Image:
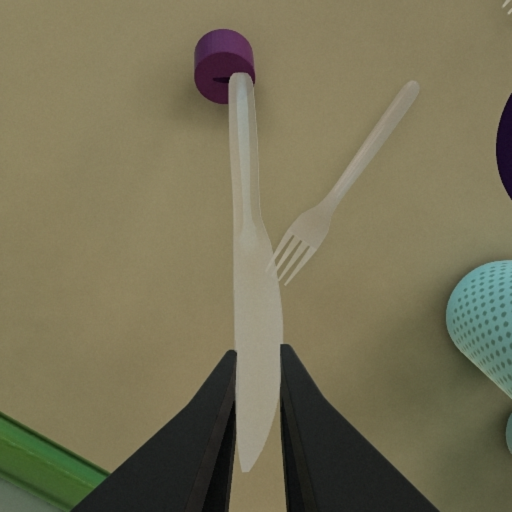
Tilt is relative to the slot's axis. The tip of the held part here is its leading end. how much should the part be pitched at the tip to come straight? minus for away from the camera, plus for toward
+4°
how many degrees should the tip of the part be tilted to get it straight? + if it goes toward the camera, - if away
+4°
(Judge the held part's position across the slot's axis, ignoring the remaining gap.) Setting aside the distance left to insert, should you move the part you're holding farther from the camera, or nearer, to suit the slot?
Farther
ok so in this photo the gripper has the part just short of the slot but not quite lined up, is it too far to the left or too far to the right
too far to the right
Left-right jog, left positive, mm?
7.8 mm
